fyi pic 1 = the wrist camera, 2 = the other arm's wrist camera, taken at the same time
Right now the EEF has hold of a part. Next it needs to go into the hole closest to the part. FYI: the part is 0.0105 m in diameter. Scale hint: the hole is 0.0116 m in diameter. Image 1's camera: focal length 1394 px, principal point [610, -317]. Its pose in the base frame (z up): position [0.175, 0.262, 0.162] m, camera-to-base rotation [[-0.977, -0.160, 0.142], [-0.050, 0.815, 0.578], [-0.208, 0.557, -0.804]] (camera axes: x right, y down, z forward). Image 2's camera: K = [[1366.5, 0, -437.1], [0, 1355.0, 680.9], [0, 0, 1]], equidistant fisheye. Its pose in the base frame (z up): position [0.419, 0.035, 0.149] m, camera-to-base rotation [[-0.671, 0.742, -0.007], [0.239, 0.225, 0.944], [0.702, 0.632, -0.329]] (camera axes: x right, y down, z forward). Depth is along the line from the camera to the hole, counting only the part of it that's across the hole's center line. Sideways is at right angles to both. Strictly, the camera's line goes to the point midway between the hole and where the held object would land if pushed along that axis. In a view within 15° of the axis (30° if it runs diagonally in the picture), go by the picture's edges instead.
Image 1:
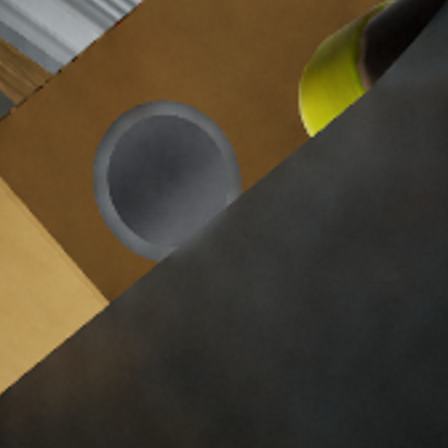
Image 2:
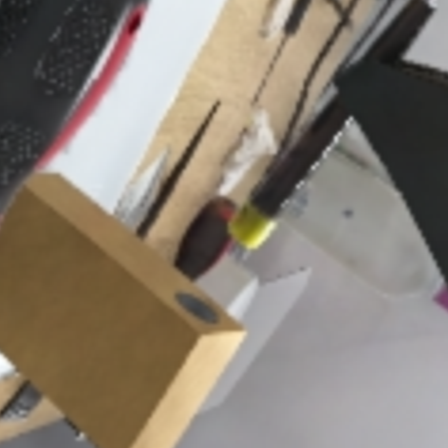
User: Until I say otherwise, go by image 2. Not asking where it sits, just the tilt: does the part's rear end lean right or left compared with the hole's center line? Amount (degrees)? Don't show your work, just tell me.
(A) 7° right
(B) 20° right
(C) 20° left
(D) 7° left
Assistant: A
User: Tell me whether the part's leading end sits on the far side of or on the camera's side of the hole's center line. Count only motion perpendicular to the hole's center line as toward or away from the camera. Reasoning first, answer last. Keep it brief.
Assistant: Image 2: leading end at [241, 237], hole at [197, 307]
Image 1: leading end at [348, 103], hole at [169, 179]
Let g be the gap along the axis, d the offset away from image 2's camera, and s the offset to the right in image 2
s ≈ 0.5 mm
In image 2 it looks 23.3 mm out along the axis: 0.94 g + 0.34 d = 23.3
In image 1 it looks 3.2 mm across the axis (down is positive): 0.83 d + 0.56 s = 3.2
Solving: g = 23.5 mm, d = 3.5 mm
So: far side
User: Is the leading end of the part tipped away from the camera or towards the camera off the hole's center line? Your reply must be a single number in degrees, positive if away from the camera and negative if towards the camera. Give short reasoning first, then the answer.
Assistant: If it were straight, the part would be seen about 73° from end-on
It's seen about 69° from end-on
Its rear end leans 73 - 69 = 4° towards the camera, so its leading end points away from the camera
So: 4
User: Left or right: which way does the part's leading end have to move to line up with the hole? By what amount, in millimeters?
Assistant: left, 0.5 mm
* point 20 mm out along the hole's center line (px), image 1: [290, 95]
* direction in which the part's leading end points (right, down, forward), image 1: [-0.58, 0.48, 0.66]
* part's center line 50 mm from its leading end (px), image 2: [347, 103]
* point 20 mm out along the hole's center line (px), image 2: [231, 250]
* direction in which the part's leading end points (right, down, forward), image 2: [-0.30, 0.52, 0.80]
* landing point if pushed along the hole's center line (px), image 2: [201, 304]
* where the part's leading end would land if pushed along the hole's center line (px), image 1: [201, 200]
